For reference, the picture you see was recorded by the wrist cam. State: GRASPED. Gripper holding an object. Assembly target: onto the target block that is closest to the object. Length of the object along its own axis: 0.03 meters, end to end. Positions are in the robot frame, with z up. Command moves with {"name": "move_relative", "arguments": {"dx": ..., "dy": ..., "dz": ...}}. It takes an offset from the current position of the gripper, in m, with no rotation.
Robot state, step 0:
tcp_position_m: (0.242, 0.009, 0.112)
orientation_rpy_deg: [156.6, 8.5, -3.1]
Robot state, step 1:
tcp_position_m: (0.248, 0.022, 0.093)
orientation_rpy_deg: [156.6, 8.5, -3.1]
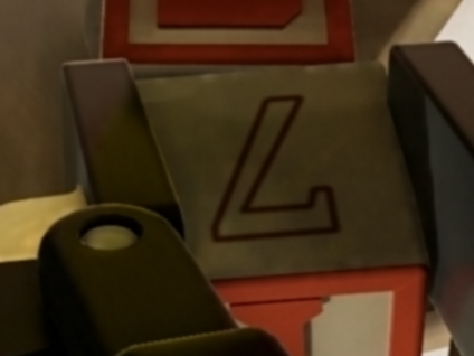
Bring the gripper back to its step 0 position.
{"name": "move_relative", "arguments": {"dx": -0.006, "dy": -0.013, "dz": 0.019}}
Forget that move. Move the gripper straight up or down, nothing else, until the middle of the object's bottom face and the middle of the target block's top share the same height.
{"name": "move_relative", "arguments": {"dx": 0.000, "dy": 0.000, "dz": -0.003}}
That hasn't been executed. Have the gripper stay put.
{"name": "move_relative", "arguments": {"dx": 0.000, "dy": 0.000, "dz": 0.000}}
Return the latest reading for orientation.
[156.6, 8.5, -3.1]
